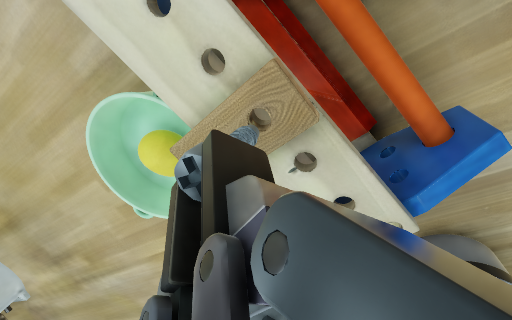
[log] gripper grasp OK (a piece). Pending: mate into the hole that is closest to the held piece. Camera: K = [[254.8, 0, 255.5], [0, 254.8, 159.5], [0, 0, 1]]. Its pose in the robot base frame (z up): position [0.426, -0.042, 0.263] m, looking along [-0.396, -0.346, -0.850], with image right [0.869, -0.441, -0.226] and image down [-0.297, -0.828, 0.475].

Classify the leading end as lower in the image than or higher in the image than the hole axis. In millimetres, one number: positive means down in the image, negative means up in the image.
0

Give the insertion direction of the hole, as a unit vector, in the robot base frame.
[0.00, 0.00, -1.00]

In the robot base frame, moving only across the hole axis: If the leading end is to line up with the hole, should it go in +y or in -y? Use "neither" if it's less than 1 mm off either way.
neither

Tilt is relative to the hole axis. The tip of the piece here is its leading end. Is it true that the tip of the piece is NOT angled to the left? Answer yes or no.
yes

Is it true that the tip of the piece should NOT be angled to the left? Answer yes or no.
no

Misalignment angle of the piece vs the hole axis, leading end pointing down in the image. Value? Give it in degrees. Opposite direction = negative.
5

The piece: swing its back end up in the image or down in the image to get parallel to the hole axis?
down

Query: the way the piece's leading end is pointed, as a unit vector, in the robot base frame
[0.04, -0.12, -0.99]

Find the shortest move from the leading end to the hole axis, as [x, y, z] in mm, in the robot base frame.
[-0.1, 0.1, 0.0]
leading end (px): (251, 132)
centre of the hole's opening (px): (259, 120)
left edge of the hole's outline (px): (247, 119)
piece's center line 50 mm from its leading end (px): (201, 176)
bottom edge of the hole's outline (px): (259, 131)
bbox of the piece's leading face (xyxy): [243, 124, 259, 140]
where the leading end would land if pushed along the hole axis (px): (259, 120)
